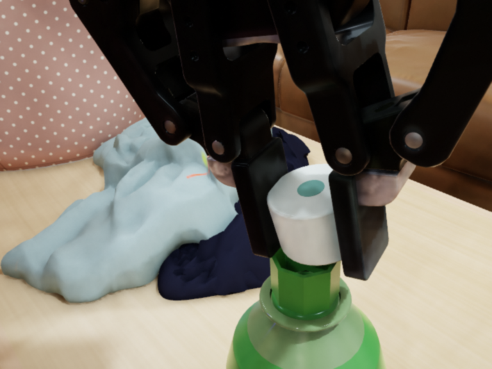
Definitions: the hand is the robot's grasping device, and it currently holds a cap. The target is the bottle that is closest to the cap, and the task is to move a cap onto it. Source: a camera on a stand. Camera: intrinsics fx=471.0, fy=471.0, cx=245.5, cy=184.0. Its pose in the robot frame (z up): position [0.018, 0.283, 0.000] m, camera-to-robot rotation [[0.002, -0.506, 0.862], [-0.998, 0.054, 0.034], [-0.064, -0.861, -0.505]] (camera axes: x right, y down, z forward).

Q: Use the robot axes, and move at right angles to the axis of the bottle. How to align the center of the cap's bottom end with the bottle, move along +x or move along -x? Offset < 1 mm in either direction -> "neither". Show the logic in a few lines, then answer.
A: Move right ≈ -6.2 mm, along [-0.13, -0.99, 0.00]
Move farther from the camera ≈ -2.9 mm, along [0.99, -0.13, 0.00]
x: -6.2 × -0.13 + -2.9 × 0.99 = -2.1 mm
So: -x
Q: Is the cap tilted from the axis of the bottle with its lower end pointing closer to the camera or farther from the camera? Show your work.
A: Lower end at (323, 236)
20 mm back along its center line: (311, 189)
If it were straight, that would be at (324, 186)
The difference has a component of 2.1 px closer to the camera
At about 1.59 px/mm, that's 2.1 / 1.59 = 1.3 mm
Its upper end leans asin(1.3 / 20) = 4° that way, so its lower end points farther from the camera
So: Farther
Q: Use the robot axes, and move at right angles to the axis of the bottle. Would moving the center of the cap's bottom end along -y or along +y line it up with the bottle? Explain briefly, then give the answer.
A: Move right ≈ -6.2 mm, along [-0.13, -0.99, 0.00]
Move farther from the camera ≈ -2.9 mm, along [0.99, -0.13, 0.00]
y: -6.2 × -0.99 + -2.9 × -0.13 = 6.5 mm
So: +y
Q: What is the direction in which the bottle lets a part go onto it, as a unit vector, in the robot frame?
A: [0.00, 0.00, -1.00]
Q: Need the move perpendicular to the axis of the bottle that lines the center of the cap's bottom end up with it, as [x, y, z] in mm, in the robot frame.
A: [-2.1, 6.5, 0.0]
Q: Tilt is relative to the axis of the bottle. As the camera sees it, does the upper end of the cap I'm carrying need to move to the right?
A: Yes
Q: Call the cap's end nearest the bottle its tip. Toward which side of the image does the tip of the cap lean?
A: Right
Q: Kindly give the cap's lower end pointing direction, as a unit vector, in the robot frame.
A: [0.04, -0.21, -0.98]
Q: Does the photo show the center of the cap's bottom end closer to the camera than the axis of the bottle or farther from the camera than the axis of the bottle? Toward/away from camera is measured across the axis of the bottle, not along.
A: Farther
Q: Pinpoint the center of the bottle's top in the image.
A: (304, 254)
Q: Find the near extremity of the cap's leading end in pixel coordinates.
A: (324, 266)
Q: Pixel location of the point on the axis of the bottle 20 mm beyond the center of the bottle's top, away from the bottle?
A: (304, 206)
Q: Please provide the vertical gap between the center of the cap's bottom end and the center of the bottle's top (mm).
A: 5.9 mm
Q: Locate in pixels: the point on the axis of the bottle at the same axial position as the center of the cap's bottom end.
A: (304, 240)
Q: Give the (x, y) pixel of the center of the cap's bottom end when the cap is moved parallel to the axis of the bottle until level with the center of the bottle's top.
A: (322, 249)
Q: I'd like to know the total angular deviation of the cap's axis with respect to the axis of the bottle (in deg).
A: 13°
